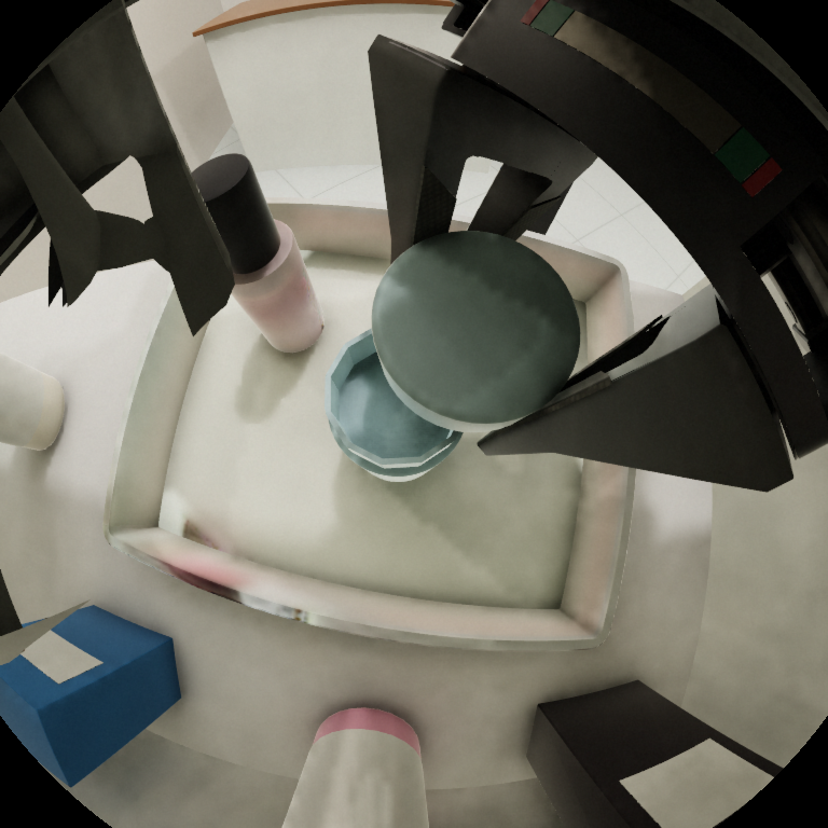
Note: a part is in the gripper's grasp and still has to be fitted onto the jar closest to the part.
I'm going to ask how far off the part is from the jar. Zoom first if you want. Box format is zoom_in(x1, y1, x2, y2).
zoom_in(200, 140, 600, 540)
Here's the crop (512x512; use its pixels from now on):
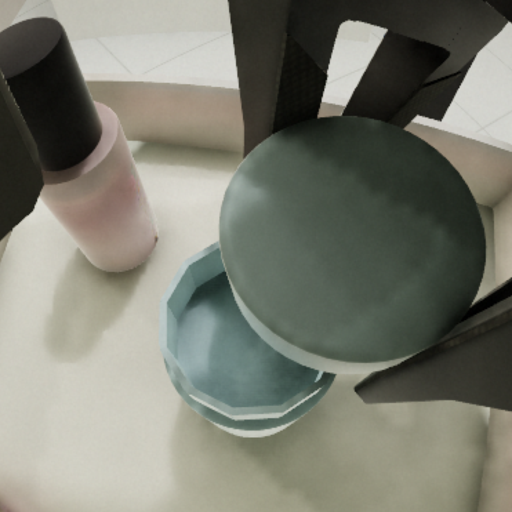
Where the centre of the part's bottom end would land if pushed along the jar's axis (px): [337, 275]
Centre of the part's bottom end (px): [344, 259]
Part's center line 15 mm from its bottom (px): [358, 223]
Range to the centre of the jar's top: 8.5 cm
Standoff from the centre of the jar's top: 8 mm
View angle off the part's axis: 23°

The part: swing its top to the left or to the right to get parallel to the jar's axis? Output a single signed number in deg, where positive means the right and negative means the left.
2
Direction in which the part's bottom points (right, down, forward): [0.01, 0.17, 0.99]
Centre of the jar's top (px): [252, 320]

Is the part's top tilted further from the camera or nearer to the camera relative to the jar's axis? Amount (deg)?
Nearer, 3°

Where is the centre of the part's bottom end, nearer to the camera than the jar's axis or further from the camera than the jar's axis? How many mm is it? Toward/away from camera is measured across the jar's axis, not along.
Further, 13 mm
